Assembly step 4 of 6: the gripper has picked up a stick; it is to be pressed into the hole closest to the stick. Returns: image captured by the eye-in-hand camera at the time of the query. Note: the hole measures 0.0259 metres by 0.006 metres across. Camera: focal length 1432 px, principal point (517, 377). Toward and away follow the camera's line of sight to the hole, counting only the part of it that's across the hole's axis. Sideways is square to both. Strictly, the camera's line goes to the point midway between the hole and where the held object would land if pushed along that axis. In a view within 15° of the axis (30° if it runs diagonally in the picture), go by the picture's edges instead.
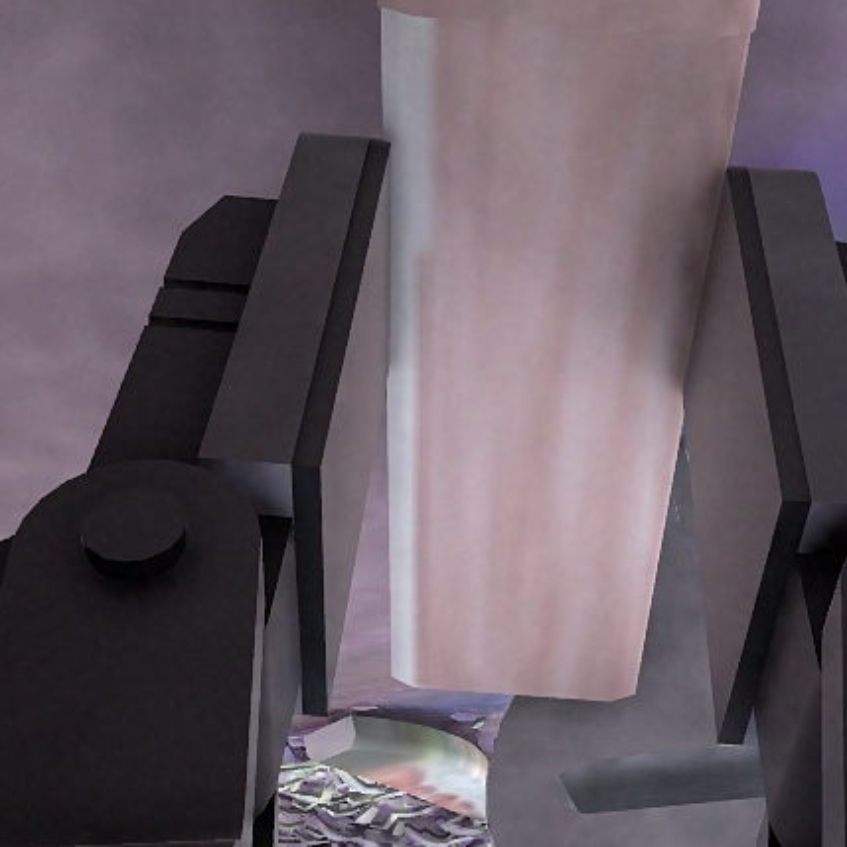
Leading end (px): (513, 674)
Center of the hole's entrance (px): (676, 778)
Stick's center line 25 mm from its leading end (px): (527, 509)
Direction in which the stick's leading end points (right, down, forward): [-0.05, 0.74, 0.67]
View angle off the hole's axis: 21°
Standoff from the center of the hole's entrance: 17 mm
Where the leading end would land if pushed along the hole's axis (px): (546, 738)
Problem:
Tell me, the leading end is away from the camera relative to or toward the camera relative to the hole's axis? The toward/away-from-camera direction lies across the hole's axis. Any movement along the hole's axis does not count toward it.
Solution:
Away
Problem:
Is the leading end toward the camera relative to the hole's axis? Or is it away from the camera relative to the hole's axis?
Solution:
Away
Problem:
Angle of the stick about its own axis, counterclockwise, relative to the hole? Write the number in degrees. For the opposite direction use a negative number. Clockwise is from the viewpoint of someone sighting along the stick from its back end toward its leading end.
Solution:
-3
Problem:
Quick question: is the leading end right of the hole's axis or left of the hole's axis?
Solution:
Left
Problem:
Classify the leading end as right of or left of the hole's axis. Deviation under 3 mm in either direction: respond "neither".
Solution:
Left
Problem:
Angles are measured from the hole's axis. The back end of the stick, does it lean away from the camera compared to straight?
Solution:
Yes
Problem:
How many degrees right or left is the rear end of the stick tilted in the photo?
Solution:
18° right.
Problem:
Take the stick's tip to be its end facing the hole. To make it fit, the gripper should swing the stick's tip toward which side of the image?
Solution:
Right
